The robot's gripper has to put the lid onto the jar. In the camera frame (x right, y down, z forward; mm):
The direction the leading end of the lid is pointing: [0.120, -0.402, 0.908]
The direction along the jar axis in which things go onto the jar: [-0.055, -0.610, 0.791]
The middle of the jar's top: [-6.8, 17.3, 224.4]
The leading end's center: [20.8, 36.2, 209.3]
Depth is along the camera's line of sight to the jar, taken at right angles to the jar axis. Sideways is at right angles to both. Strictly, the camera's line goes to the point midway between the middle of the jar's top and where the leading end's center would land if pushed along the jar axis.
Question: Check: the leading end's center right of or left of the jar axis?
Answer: Right
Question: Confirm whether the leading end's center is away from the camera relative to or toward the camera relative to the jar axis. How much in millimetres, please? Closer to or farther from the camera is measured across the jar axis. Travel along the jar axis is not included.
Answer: Away, 8 mm
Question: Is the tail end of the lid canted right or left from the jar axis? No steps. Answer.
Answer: Left
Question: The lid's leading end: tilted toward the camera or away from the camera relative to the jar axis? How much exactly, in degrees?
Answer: Away, 15°
